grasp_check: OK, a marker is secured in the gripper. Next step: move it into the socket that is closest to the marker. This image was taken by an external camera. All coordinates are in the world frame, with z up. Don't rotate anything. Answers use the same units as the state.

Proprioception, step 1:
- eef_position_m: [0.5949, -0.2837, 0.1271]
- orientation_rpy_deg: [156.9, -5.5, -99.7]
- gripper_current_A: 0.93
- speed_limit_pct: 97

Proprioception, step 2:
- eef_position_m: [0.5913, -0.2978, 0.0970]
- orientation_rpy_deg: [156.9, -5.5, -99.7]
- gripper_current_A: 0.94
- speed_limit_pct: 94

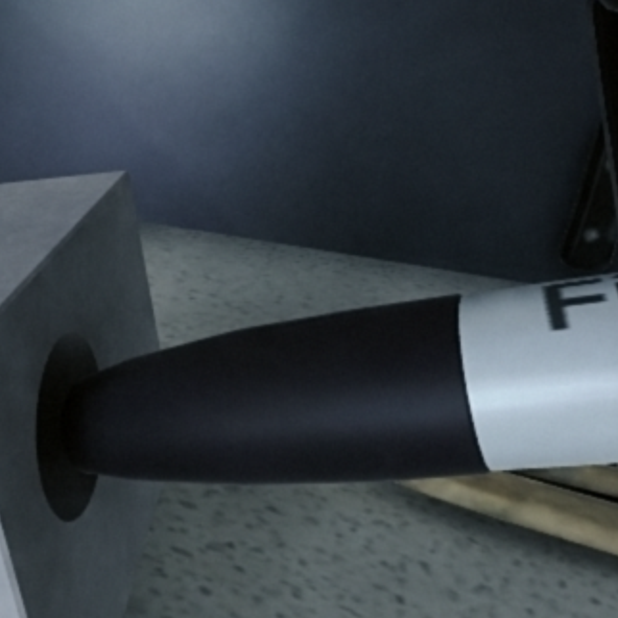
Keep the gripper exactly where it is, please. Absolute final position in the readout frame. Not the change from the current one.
[0.5913, -0.2978, 0.0970]
